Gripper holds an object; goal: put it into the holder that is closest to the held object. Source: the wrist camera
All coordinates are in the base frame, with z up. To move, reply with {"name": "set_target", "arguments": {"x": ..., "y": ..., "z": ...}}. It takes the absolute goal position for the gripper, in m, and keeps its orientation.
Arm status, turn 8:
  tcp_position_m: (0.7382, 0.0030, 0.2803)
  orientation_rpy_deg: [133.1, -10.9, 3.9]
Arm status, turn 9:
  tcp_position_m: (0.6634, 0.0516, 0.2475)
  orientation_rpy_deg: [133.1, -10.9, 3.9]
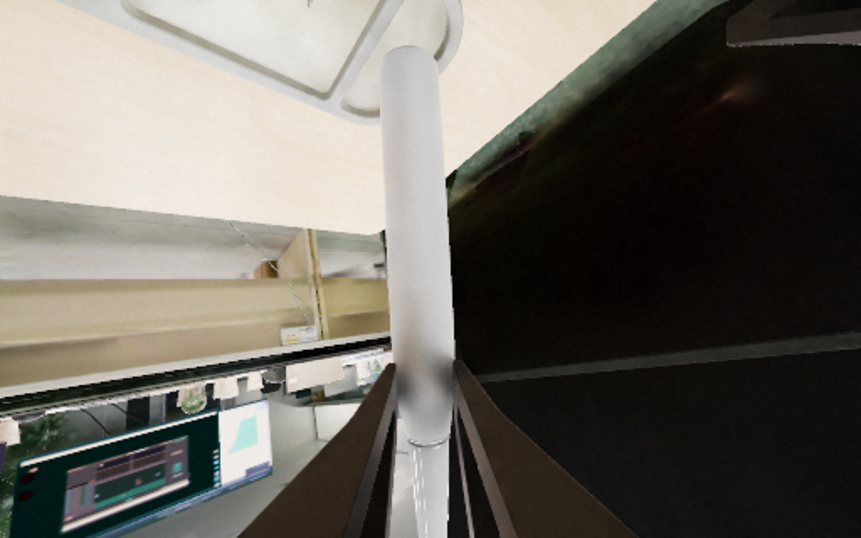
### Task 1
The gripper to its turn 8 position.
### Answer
{"name": "set_target", "arguments": {"x": 0.7382, "y": 0.0030, "z": 0.2803}}

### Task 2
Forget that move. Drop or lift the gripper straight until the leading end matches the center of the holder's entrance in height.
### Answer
{"name": "set_target", "arguments": {"x": 0.6634, "y": 0.0516, "z": 0.2328}}
